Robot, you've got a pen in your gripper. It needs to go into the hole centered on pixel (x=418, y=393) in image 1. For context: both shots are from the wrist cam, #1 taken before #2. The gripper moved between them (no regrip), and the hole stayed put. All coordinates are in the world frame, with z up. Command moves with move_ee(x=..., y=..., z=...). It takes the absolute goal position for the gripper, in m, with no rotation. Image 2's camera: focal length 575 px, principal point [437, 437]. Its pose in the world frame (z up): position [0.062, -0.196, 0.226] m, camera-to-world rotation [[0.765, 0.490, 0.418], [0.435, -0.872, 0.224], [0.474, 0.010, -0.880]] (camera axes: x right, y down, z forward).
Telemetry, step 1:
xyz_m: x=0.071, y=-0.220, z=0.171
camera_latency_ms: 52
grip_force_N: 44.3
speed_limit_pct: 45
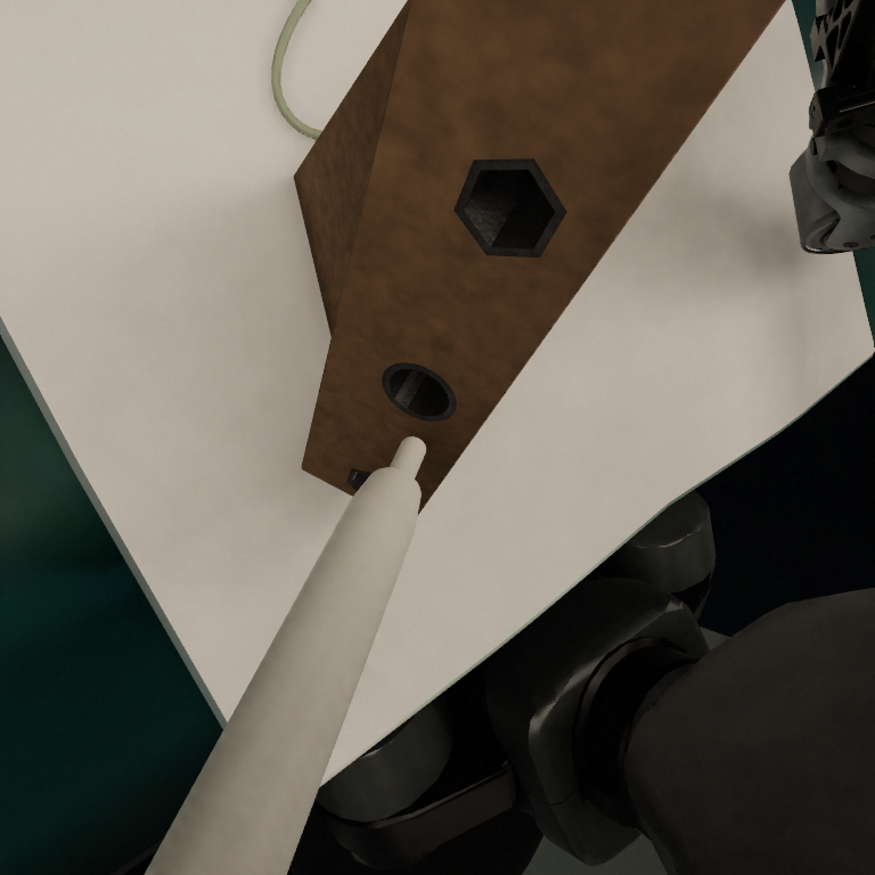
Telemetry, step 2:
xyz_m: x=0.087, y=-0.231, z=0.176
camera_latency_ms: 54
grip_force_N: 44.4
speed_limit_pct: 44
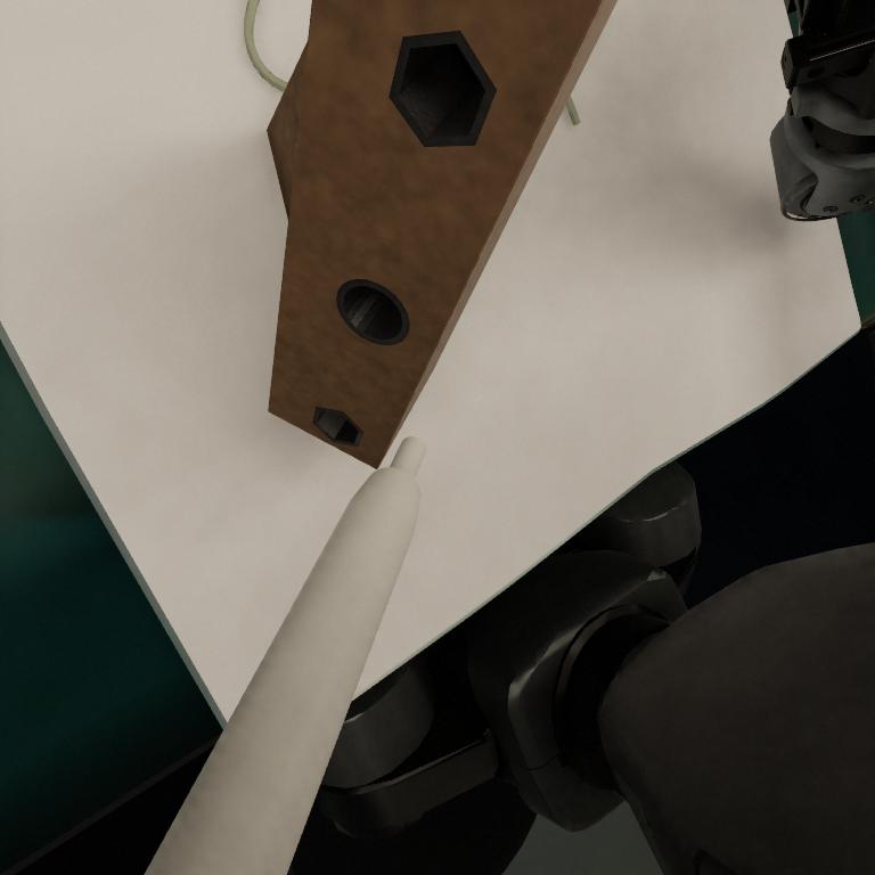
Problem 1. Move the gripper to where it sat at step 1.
move_ee(x=0.071, y=-0.220, z=0.171)
